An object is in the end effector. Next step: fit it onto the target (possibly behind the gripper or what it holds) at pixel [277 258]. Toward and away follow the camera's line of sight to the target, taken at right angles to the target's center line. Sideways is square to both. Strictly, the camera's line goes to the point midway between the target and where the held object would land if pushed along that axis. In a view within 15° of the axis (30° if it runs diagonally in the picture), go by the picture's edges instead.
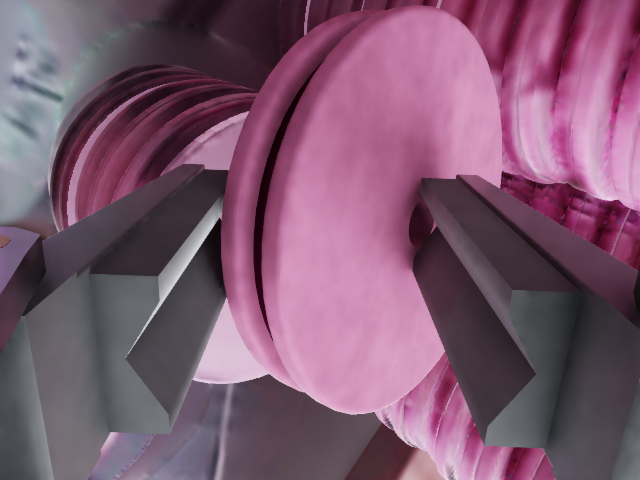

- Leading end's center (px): (364, 211)
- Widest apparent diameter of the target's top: 301 px
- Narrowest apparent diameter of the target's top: 222 px
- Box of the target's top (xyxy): [130, 110, 382, 385]
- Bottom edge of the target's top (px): (201, 384)
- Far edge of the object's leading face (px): (432, 266)
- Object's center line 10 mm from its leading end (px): (400, 218)
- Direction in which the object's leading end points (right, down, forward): [-0.75, -0.20, 0.62]
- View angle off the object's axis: 56°
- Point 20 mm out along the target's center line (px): (319, 287)
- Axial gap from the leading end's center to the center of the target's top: 30 mm
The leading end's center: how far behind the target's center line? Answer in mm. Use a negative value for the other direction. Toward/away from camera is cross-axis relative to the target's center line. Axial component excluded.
-12
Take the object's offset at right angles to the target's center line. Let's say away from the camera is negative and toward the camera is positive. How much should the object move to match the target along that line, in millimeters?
-12 mm
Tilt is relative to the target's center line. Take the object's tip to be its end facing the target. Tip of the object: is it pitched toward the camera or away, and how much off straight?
Toward, 4°
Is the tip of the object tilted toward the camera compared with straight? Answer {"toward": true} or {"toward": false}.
{"toward": true}
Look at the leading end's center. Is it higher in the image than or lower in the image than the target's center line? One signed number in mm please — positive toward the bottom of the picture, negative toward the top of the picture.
-23
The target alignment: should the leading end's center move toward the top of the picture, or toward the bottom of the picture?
Down
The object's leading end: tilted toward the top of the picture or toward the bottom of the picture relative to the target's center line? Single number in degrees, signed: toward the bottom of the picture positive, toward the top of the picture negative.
12
